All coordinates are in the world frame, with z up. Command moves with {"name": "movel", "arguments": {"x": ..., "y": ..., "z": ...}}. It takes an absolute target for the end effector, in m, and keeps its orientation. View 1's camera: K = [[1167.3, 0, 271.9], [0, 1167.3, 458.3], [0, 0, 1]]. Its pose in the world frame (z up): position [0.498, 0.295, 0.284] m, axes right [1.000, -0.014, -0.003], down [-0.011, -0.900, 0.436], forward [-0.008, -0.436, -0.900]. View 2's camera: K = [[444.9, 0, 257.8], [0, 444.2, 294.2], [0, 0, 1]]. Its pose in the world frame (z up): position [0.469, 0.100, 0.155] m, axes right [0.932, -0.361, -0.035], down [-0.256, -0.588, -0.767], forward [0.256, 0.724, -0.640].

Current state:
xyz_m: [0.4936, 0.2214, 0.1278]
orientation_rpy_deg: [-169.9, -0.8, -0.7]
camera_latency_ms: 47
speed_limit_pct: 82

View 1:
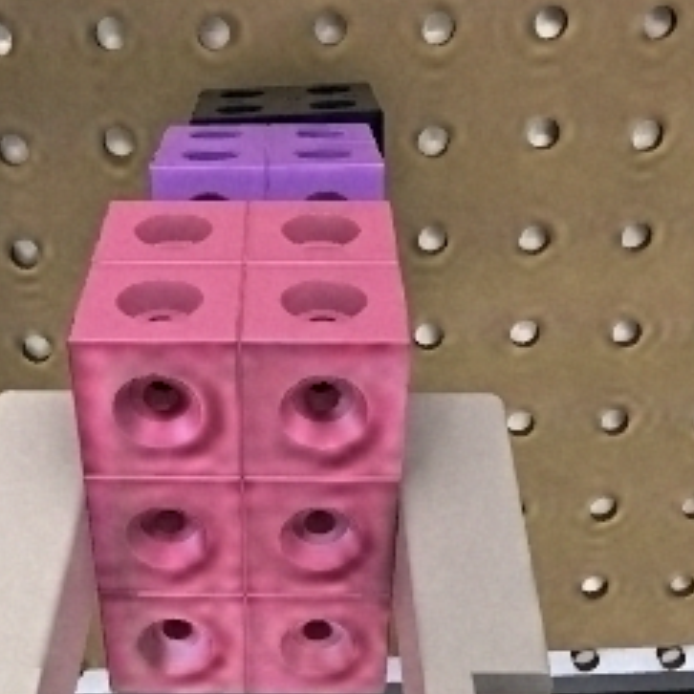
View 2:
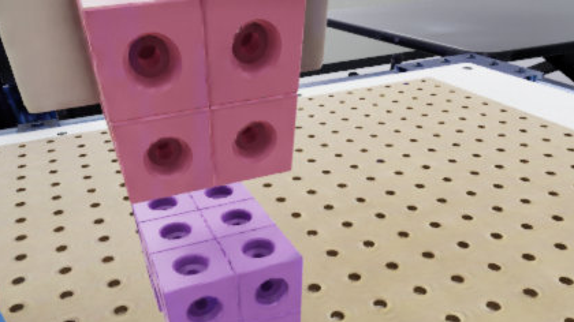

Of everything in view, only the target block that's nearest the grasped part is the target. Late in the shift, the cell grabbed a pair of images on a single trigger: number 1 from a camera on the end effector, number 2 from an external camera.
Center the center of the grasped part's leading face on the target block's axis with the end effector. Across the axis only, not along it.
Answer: {"name": "movel", "arguments": {"x": 0.4960, "y": 0.2188, "z": 0.1278}}
